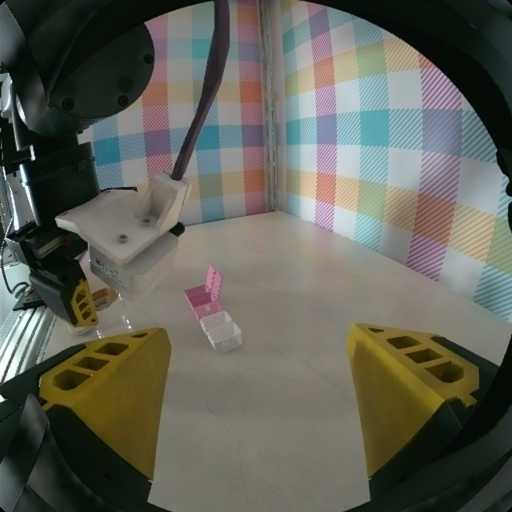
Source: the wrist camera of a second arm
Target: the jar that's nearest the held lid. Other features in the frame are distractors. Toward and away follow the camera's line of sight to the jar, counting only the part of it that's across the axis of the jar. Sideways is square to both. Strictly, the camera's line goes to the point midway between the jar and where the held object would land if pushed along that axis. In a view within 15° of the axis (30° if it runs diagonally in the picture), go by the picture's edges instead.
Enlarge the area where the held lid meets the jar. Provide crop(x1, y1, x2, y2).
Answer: crop(60, 260, 160, 360)
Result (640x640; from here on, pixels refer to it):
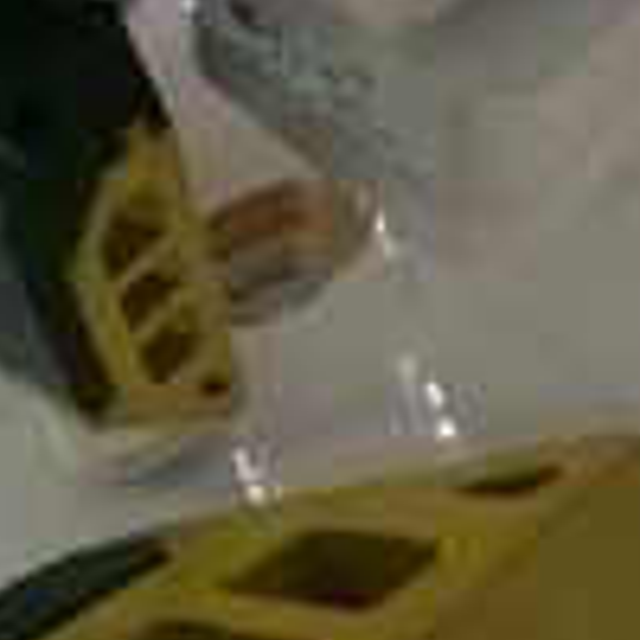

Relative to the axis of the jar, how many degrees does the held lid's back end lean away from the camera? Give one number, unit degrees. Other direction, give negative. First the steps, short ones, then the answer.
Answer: If it were straight, the held lid would be seen about 60° from end-on
It's seen about 55° from end-on
Its back end leans 60 - 55 = 5° toward the camera, so its bottom points away from the camera
Answer: -5

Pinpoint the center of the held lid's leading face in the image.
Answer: (303, 323)

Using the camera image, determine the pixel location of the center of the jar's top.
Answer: (328, 406)

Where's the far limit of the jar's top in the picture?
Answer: (307, 355)

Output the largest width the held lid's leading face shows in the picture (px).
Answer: 243

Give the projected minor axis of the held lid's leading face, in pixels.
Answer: 148

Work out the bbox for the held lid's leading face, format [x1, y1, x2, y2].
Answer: [191, 241, 419, 414]

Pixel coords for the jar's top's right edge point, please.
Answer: (422, 366)

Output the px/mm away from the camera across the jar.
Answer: 3.5

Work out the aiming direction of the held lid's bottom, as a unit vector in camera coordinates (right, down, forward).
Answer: [0.03, 0.86, 0.51]

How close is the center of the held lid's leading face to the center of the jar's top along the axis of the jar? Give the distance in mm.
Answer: 15.8 mm

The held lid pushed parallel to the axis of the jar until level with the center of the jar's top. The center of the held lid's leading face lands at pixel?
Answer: (337, 405)
